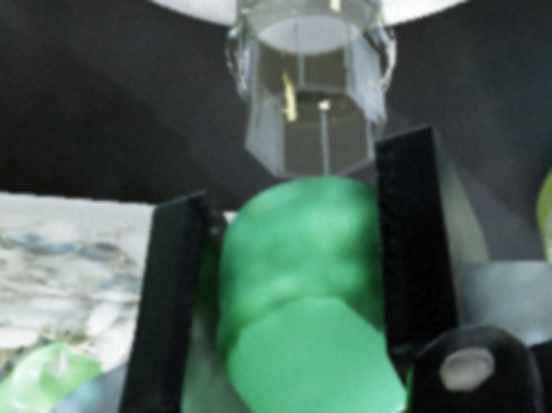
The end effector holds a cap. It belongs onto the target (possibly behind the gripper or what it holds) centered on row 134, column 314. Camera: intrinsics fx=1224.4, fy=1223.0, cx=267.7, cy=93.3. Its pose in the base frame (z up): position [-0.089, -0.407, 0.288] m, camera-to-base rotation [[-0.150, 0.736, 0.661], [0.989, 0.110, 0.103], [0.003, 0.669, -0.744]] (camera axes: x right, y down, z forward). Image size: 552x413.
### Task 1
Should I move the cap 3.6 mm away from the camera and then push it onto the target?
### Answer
No. Swing the cap's tail end 5.5° away from the camera, pivoting on its leading end. Then make that move, and guide it straight on.
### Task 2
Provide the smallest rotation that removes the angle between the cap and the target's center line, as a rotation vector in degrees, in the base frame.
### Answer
[-1, 5, 0]
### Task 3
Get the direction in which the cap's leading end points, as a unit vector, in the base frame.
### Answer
[0.09, 0.02, -1.00]
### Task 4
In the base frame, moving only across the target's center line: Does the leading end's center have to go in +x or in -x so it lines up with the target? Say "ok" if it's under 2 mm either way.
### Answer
+x
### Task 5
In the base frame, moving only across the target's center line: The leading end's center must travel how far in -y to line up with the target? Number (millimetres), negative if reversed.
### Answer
-0.5
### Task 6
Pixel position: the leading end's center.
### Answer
(322, 251)
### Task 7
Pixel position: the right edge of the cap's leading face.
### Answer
(423, 247)
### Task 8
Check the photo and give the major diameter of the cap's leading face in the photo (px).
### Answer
201
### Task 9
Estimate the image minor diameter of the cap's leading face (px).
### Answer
146
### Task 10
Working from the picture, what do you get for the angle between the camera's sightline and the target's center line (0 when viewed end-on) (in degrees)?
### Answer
43.9
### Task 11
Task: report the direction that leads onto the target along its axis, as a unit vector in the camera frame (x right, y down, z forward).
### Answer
[0.00, -0.67, 0.74]
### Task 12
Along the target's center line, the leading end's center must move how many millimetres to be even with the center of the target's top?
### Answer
24.9 mm
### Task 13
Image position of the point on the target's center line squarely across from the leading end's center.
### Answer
(321, 270)
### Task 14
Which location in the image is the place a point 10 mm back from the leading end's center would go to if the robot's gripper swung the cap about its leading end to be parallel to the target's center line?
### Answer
(325, 316)
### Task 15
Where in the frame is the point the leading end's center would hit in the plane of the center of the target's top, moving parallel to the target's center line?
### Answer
(315, 116)
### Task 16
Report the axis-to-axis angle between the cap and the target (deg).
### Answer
5.5
